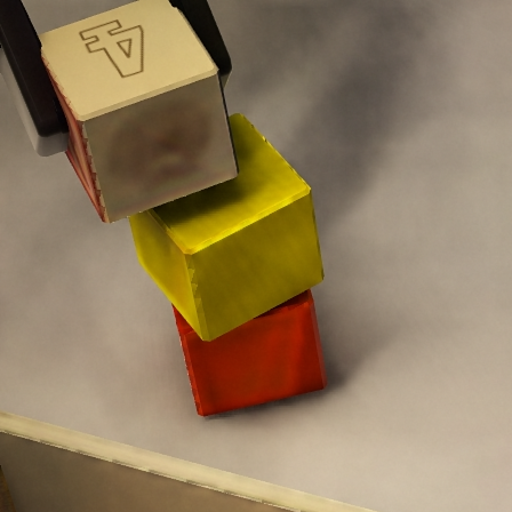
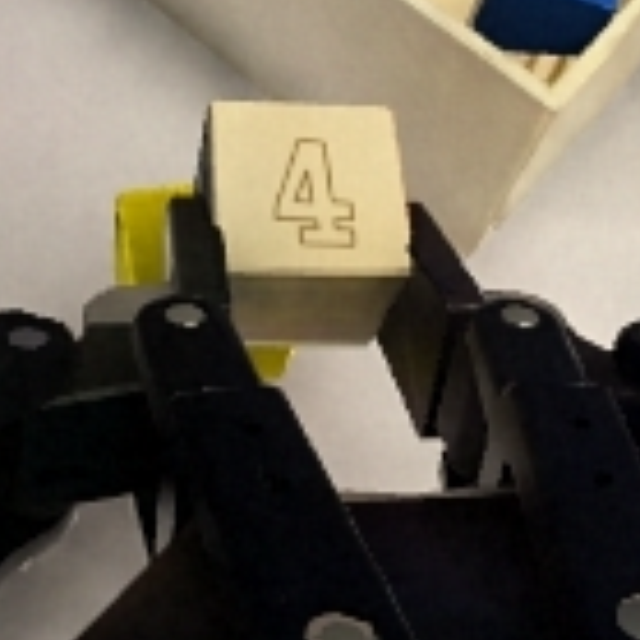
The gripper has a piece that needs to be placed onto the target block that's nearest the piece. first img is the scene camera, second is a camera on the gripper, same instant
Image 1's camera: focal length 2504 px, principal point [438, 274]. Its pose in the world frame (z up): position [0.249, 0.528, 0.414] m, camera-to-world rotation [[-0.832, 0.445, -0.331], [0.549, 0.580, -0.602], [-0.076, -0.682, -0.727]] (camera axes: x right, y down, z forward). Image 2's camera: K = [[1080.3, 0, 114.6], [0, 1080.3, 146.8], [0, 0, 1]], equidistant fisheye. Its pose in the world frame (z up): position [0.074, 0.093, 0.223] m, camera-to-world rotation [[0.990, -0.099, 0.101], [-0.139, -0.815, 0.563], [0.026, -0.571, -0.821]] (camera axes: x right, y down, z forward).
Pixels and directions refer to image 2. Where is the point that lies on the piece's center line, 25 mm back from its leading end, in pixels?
[305, 194]
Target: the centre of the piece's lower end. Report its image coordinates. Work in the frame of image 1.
[149, 159]
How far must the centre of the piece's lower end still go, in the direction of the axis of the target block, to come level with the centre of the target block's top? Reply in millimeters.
5.6 mm
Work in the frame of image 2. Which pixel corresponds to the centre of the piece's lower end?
[279, 268]
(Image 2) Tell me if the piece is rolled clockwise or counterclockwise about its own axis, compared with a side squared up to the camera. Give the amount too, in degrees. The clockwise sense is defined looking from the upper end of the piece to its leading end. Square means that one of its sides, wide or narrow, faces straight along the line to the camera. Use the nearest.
Counterclockwise, 21.2°
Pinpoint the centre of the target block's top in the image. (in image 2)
[211, 252]
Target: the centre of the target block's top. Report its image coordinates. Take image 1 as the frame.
[213, 179]
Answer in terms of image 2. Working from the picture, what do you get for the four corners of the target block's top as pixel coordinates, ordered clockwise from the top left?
[114, 188], [275, 171], [312, 318], [139, 340]
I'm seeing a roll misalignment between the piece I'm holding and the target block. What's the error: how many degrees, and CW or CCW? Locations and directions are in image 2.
8.6° CW
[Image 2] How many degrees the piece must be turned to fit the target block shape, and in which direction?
8.6° counterclockwise
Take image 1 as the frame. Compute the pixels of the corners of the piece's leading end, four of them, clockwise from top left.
[58, 142], [190, 94], [242, 177], [105, 228]
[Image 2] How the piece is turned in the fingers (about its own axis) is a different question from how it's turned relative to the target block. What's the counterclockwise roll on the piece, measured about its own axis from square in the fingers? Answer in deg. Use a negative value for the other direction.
+0.5
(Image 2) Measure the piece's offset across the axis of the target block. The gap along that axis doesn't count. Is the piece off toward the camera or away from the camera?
toward the camera
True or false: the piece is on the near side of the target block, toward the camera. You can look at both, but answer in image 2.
True
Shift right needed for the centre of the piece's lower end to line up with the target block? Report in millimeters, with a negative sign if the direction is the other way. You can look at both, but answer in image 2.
-12.2
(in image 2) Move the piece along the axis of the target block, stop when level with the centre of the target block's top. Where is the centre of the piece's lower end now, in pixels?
[274, 283]
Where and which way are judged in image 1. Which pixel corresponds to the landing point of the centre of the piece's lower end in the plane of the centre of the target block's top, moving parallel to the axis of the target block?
[153, 179]
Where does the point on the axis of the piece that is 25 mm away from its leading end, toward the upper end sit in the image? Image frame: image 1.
[127, 66]
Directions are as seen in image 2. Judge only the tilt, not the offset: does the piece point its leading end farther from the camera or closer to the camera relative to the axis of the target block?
Farther
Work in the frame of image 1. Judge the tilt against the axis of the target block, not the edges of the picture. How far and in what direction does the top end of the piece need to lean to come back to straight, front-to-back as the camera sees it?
2.1° toward the camera
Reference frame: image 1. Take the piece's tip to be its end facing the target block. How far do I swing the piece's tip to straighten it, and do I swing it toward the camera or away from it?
2.1°, away from the camera
